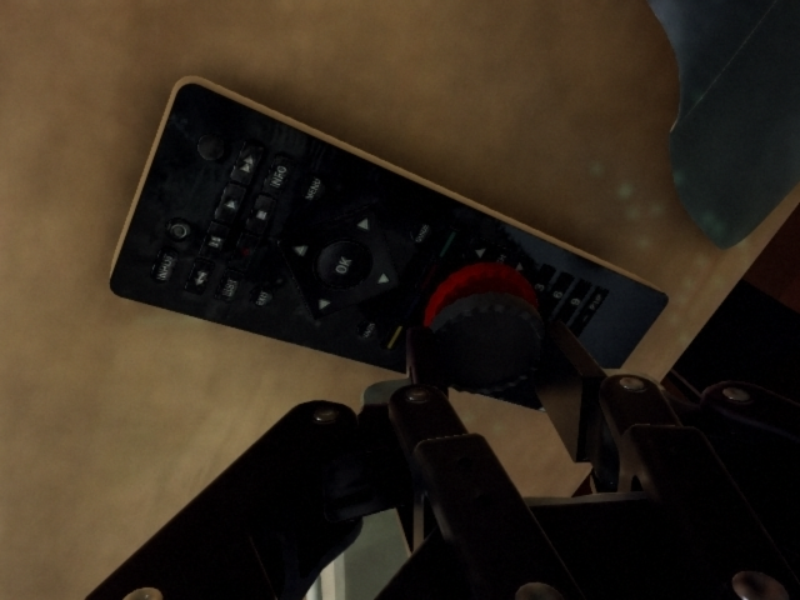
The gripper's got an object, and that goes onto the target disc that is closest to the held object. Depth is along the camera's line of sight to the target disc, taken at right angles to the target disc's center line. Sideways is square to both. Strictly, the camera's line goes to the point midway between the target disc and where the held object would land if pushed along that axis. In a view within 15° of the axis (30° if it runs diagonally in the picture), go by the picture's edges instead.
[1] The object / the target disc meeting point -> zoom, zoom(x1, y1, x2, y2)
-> zoom(350, 180, 580, 410)
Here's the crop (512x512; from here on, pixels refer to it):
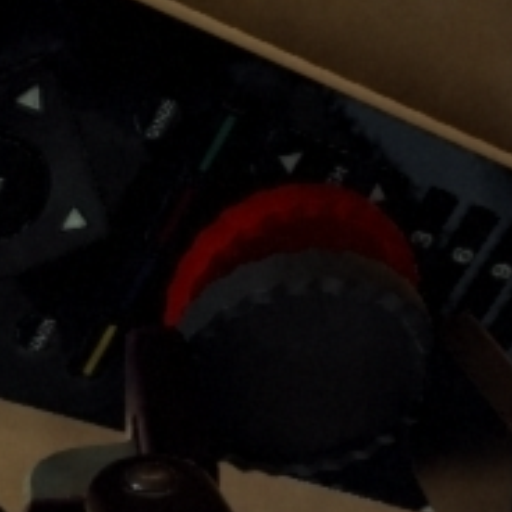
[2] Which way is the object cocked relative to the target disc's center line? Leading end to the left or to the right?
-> right
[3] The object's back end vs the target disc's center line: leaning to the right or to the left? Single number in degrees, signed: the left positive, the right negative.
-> 16
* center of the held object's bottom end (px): [297, 349]
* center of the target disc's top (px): [301, 317]
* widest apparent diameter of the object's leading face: 268 px
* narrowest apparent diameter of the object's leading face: 192 px
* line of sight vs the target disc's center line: 41°
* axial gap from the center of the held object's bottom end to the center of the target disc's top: 5.6 mm
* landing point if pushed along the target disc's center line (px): [279, 325]
